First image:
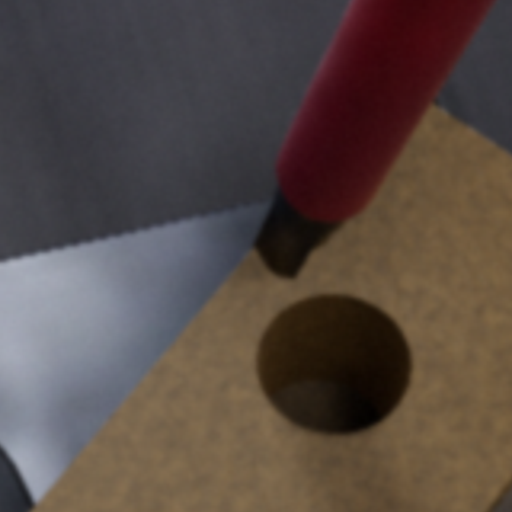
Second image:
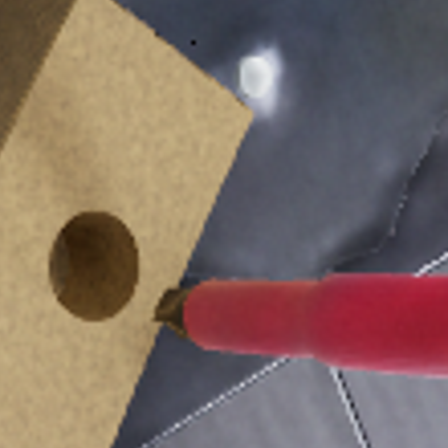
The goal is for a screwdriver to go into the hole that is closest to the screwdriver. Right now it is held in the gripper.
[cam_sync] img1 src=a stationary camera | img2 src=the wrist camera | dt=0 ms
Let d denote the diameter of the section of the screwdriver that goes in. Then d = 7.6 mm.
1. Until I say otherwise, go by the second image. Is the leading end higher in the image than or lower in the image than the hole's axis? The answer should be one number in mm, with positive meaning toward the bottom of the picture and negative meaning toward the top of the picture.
4.7
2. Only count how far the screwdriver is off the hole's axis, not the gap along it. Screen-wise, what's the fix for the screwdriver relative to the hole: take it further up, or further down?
Take it further up on the screen.
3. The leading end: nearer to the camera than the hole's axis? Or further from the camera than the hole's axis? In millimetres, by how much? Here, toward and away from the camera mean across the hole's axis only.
Further, 6.0 mm
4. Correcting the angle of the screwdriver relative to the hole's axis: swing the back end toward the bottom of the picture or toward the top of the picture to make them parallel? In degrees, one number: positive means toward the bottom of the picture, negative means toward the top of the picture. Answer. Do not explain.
0
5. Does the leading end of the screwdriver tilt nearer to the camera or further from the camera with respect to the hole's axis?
Further
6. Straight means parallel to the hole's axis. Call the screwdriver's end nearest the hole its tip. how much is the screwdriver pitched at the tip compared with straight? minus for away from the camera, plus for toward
-11°
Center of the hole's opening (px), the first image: (334, 363)
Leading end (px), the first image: (276, 268)
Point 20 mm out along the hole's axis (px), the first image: (357, 241)
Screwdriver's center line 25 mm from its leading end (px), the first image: (365, 106)
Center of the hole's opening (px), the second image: (94, 266)
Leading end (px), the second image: (158, 312)
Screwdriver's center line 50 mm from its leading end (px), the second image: (357, 324)
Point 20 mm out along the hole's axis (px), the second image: (189, 270)
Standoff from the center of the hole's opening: 5.0 mm
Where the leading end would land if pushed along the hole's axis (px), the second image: (135, 310)
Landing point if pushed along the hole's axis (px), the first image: (273, 298)
